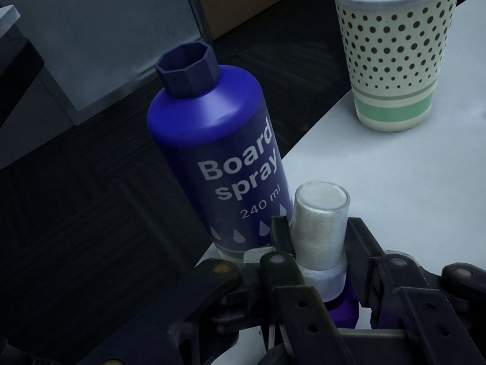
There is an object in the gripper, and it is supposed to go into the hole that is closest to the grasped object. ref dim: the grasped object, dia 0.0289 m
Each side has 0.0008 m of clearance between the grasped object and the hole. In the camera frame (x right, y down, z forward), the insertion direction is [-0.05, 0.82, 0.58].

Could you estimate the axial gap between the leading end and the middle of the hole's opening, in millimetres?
2.1

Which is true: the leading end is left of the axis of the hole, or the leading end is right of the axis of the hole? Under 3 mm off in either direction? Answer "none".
none

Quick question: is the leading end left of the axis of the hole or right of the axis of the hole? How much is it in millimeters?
0.9 mm left

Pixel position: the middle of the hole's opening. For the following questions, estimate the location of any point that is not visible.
[313, 283]

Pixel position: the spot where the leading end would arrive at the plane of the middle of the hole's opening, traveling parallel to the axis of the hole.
[311, 280]

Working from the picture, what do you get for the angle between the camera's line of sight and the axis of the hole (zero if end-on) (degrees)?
42

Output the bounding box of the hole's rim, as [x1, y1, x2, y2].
[280, 259, 346, 311]

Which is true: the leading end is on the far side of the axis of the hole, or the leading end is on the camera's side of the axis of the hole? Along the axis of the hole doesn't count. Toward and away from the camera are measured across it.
far side

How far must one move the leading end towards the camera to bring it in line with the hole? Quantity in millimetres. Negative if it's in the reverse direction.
1.4

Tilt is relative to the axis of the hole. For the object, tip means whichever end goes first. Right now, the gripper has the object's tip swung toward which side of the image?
Right

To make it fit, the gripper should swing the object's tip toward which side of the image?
Left

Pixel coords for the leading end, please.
[312, 277]

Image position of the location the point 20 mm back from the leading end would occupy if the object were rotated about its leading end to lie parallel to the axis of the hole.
[319, 246]

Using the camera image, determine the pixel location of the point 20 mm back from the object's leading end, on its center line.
[316, 245]

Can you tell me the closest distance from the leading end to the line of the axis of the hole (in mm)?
1.7
